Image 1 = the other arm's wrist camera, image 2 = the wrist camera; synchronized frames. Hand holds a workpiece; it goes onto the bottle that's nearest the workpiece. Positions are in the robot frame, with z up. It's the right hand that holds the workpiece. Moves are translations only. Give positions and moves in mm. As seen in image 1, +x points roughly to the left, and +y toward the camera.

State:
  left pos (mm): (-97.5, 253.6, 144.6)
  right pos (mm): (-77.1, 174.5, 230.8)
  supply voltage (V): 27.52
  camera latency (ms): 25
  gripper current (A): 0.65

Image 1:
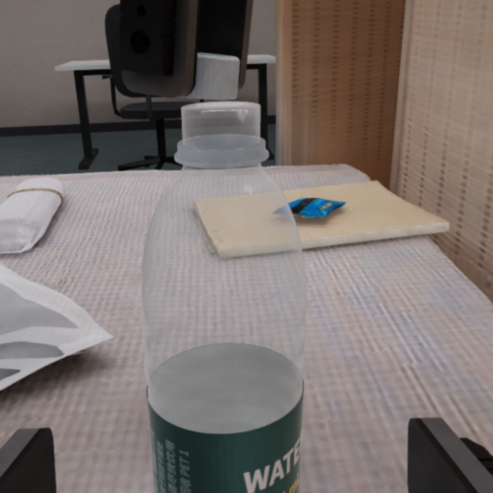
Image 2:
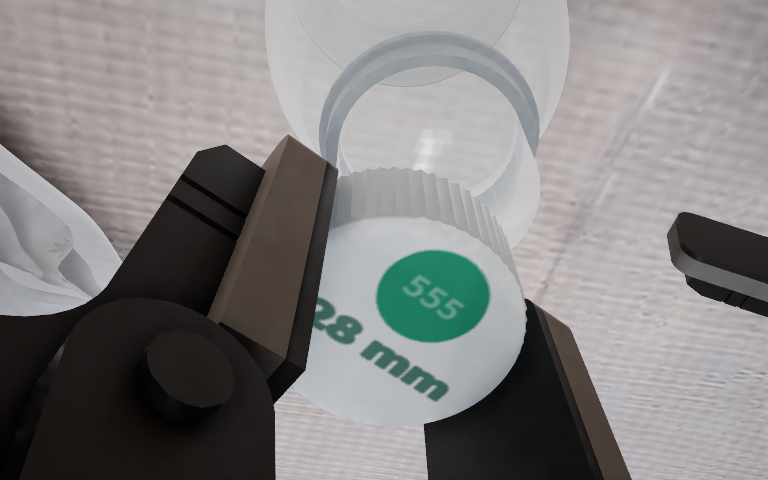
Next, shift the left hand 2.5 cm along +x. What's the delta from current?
(25.0, 0.0, 0.0)
